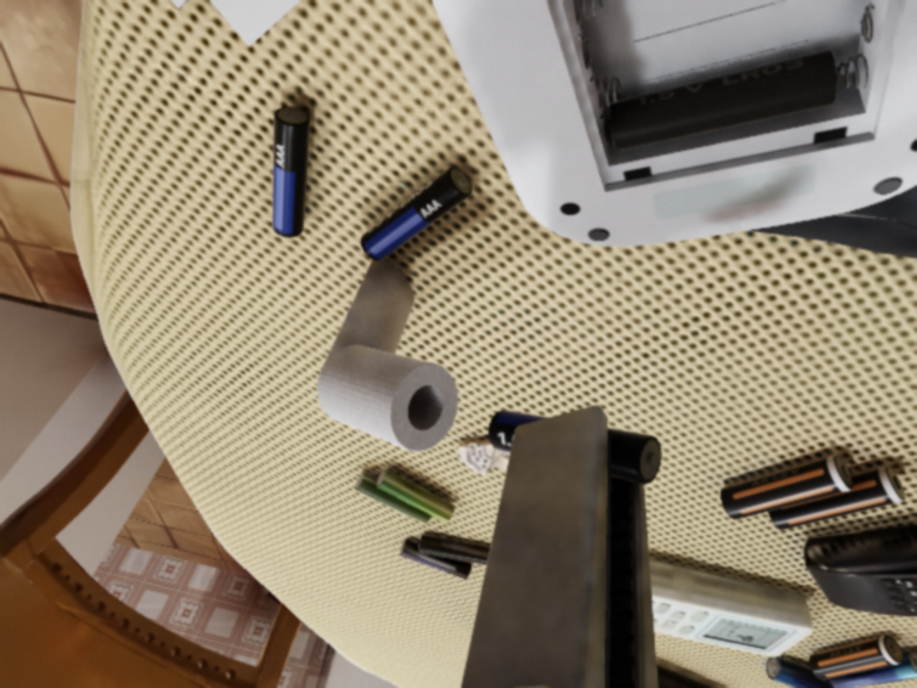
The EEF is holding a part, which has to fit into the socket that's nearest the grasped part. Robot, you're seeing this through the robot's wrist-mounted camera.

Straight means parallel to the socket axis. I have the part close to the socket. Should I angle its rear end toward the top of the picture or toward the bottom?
Bottom
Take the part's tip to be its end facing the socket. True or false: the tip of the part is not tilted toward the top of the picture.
True
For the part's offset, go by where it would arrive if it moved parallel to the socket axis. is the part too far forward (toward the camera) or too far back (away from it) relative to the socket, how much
too far back, 8.8 mm
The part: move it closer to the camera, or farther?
Closer
